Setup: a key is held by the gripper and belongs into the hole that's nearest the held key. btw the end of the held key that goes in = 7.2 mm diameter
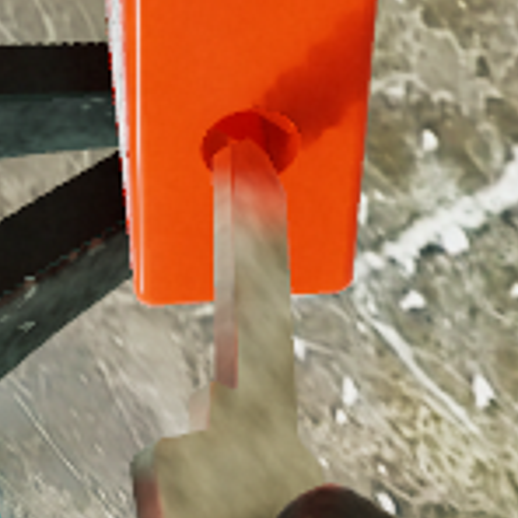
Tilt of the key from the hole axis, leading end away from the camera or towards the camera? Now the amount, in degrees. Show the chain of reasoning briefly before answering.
Leading end at (249, 151)
30 mm back along its center line: (256, 433)
If it were straight, that would be at (299, 436)
The difference has a component of 8.3 px towards the camera
At about 8.75 px/mm, that's 8.3 / 8.75 = 0.9 mm
Its rear end leans asin(0.9 / 30) = 2° that way, so its leading end points away from the camera
Answer: Away, 2°
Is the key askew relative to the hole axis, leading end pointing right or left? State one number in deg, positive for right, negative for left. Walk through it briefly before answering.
Leading end at (249, 151)
30 mm back along its center line: (256, 433)
If it were straight, that would be at (299, 436)
The difference has a component of 41.3 px left
At about 14.1 px/mm, that's 41.3 / 14.1 = 2.9 mm
Its rear end leans asin(2.9 / 30) = 6° that way, so its leading end points right
Answer: 6
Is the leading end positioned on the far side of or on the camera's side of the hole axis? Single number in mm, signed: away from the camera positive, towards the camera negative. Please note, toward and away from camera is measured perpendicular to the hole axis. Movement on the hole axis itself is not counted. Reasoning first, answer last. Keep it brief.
Leading end at (249, 151), hole at (250, 146)
Gap along the axis ≈ 0.7 mm
Pushed straight in, it lands at (248, 145)
Its miss has a component of 1.2 px towards the camera
Scale that way ≈ 8.79 px/mm
Offset = 1.2 / 8.79 = 0.1 mm
Answer: -0.1
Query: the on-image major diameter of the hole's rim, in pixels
100 px
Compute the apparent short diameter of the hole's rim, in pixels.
73 px
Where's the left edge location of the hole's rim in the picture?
(200, 155)
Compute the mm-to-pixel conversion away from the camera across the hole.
8.8
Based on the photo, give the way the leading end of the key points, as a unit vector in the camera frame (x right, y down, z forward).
[-0.01, -0.68, 0.73]
